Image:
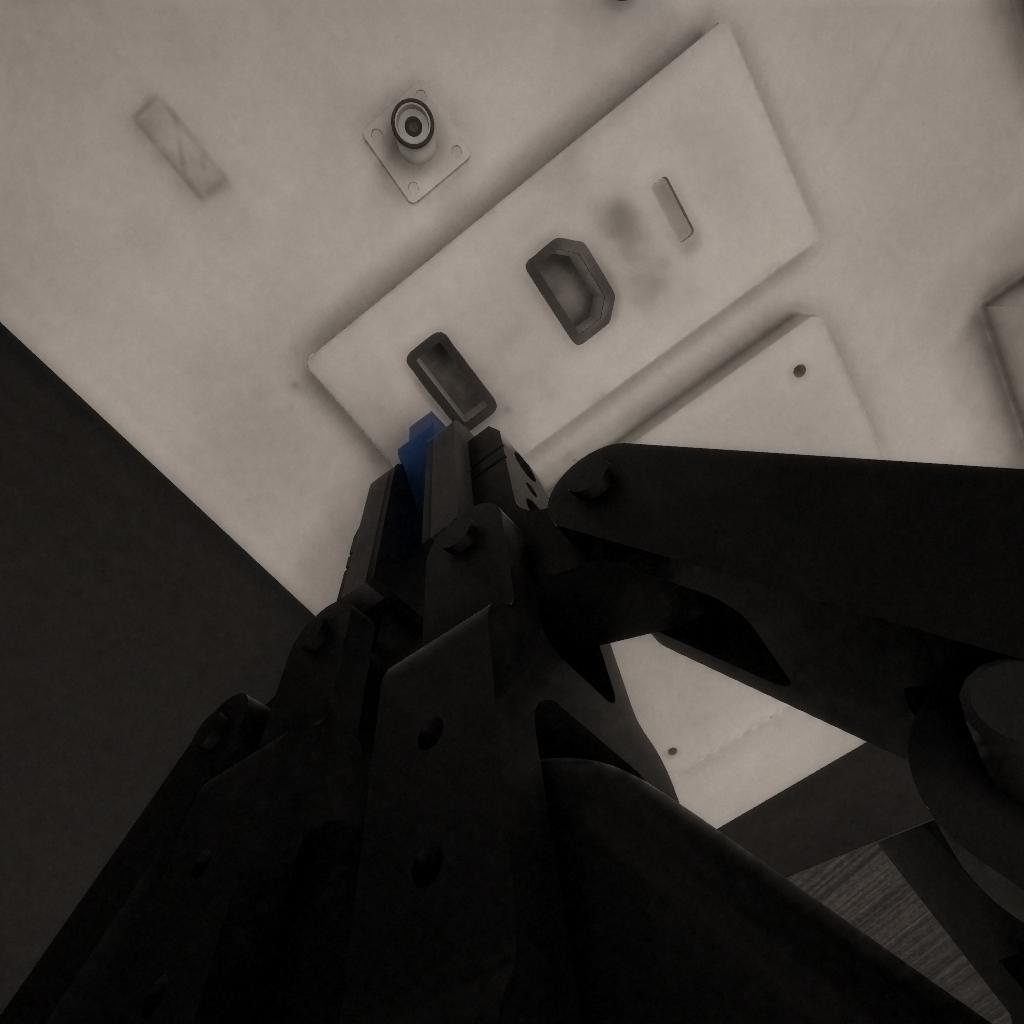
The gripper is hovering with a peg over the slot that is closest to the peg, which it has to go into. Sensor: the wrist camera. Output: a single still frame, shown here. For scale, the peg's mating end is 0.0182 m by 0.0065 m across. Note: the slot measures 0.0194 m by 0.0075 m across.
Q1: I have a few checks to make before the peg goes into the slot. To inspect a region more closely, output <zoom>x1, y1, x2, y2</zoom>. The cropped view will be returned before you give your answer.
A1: <zoom>300, 290, 600, 590</zoom>
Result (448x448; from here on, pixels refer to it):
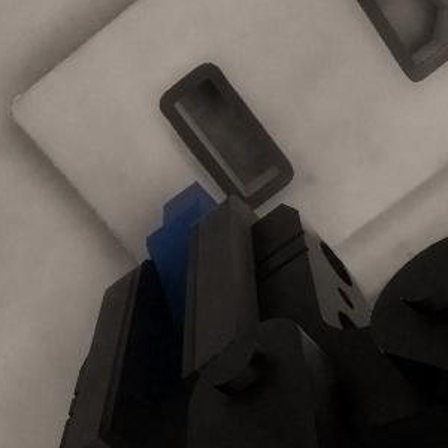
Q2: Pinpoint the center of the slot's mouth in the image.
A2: (227, 140)
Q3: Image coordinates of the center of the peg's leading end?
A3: (218, 233)
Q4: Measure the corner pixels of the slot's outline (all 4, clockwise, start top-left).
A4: (172, 105), (208, 76), (281, 173), (246, 200)
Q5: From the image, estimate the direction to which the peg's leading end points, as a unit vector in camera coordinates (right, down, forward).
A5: [-0.14, -0.59, 0.79]
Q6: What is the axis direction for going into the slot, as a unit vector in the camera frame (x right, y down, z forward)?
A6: [-0.10, -0.37, 0.92]
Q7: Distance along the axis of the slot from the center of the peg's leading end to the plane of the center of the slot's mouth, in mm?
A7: Unclear when looking along the axis: roughly 4 to 19 mm. A side view would settle it.
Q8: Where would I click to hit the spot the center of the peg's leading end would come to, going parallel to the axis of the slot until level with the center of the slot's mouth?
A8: (219, 212)
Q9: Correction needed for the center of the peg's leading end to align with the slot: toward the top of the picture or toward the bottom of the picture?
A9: up
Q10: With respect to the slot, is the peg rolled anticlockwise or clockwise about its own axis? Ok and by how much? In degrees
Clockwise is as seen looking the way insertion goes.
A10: 1° anticlockwise
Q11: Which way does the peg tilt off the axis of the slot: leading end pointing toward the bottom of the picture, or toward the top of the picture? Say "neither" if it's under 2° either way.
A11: up
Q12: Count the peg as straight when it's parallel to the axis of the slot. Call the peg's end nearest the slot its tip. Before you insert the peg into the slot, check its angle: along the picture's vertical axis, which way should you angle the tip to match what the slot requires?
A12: Down
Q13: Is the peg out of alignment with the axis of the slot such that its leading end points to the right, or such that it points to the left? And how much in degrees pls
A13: 2° left
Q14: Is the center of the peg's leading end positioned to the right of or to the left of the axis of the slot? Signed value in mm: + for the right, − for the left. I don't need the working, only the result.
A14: -1.9
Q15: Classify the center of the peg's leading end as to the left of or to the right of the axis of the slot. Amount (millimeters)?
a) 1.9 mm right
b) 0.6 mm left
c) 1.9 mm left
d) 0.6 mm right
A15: c
